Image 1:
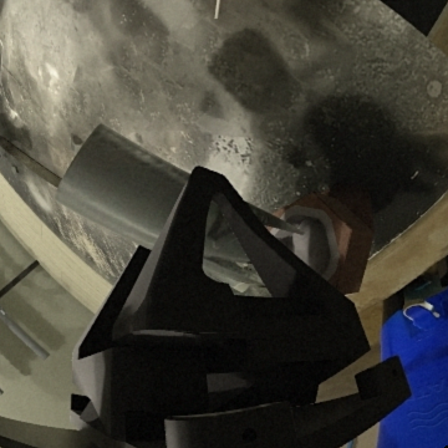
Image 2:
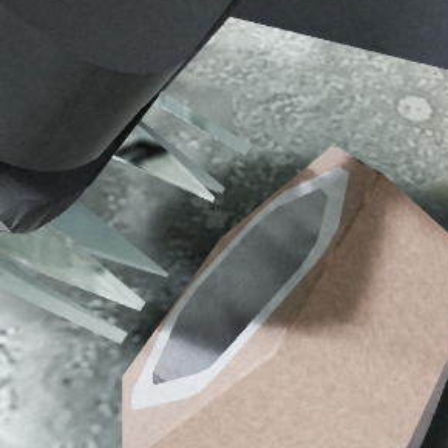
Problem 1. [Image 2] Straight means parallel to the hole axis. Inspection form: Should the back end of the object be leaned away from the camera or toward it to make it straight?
The back end should be leaned 12° toward the camera.
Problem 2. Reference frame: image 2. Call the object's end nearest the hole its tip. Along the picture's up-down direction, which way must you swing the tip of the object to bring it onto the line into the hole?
Downward
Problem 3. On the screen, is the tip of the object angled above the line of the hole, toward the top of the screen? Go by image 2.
Yes
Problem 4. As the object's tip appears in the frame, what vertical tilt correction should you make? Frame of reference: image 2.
Tip tilted down
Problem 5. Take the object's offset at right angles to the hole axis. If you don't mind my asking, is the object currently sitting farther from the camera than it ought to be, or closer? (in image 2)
closer
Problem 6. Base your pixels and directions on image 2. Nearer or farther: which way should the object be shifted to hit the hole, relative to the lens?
Farther
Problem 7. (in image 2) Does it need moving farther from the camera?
Yes.
